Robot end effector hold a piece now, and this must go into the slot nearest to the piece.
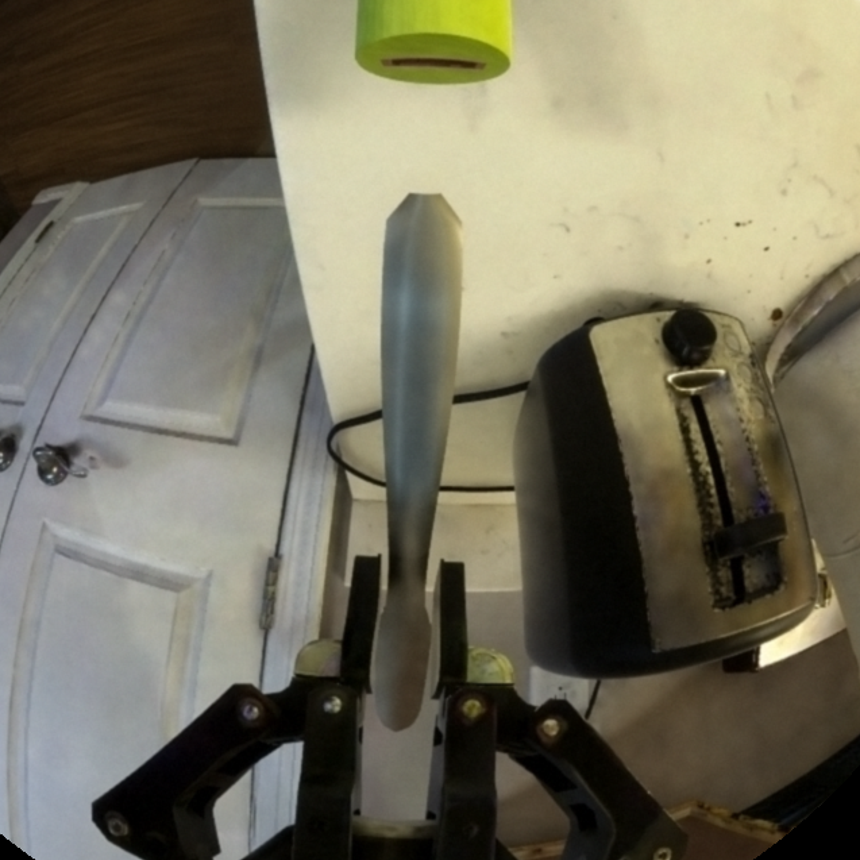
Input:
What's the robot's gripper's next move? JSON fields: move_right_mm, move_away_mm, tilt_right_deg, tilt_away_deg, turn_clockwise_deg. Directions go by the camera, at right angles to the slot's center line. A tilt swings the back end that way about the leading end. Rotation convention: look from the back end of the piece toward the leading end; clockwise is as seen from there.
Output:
{"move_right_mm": 0.9, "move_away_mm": 2.4, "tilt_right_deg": 0, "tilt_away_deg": 1, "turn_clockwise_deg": 0}
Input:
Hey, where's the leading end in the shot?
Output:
(425, 192)
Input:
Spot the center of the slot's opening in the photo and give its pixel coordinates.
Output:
(433, 62)
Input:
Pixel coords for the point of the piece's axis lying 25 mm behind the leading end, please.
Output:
(421, 308)
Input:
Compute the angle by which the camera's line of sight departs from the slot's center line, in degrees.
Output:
69
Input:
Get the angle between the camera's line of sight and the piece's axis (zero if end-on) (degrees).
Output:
86
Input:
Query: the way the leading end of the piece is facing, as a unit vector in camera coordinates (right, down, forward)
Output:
[0.02, -0.96, -0.29]
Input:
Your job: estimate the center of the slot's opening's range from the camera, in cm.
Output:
10.1 cm
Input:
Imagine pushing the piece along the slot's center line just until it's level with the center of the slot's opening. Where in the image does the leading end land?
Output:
(429, 58)
